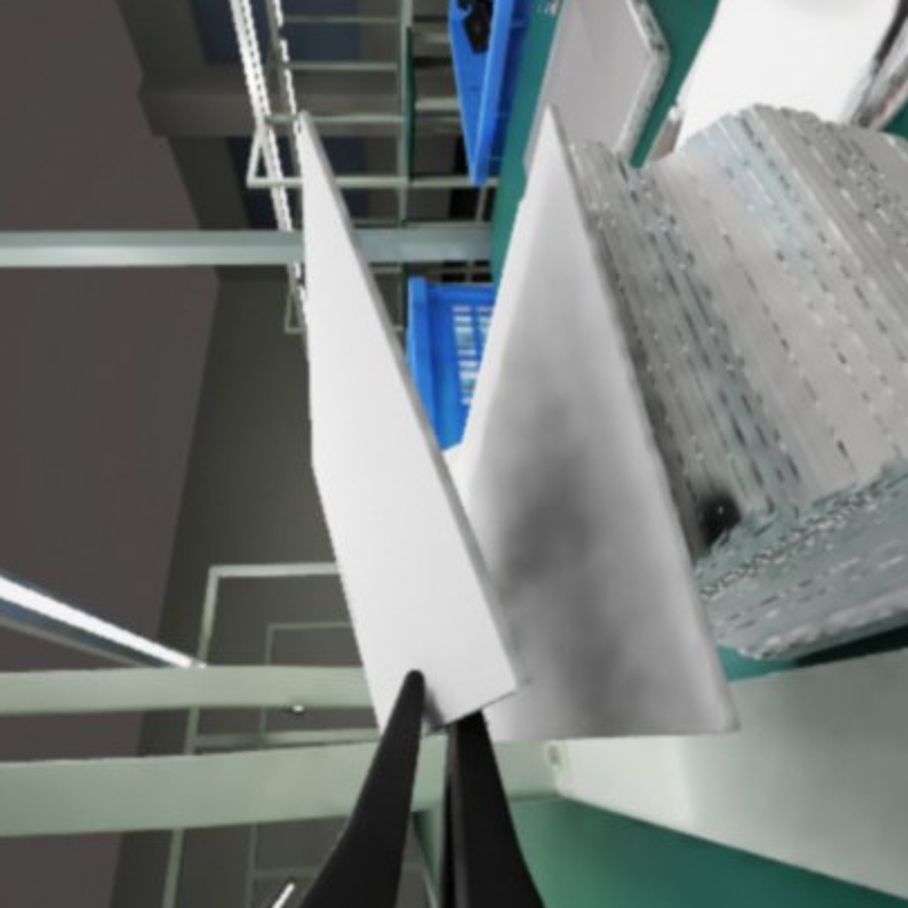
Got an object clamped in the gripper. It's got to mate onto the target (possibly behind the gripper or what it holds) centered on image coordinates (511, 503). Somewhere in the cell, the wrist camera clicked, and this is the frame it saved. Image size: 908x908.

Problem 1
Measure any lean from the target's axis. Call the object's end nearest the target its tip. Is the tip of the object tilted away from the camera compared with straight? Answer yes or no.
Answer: yes

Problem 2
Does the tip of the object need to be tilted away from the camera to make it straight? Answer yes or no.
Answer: no

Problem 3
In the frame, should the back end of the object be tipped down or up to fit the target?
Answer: up
